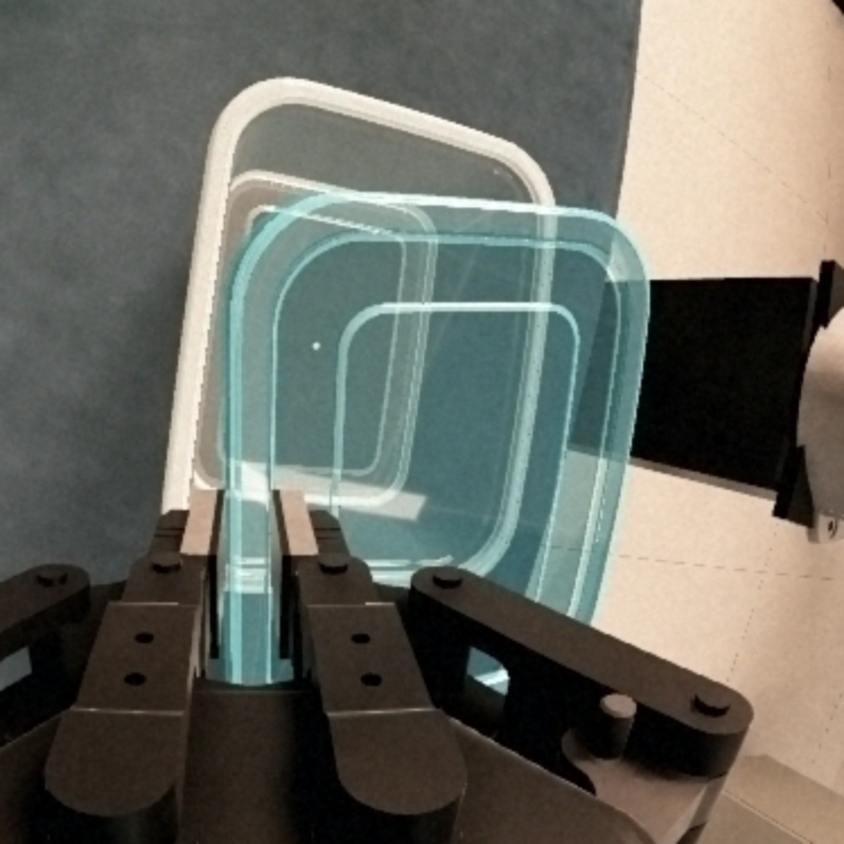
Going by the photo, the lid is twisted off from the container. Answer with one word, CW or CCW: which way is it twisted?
CCW
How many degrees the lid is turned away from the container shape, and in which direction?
10° counterclockwise
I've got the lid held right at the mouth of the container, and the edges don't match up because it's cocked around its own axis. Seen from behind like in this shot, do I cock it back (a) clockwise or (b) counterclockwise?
a
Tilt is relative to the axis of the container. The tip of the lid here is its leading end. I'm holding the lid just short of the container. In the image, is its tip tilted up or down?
Up
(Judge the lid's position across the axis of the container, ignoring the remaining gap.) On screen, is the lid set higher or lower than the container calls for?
lower
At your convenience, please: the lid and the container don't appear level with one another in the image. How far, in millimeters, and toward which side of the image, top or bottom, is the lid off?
Toward the bottom, 32.0 mm
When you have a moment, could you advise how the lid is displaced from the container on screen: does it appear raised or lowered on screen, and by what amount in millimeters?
Lowered, 32.0 mm
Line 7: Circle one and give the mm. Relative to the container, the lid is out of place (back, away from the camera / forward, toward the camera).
Back, away from the camera, 13.0 mm
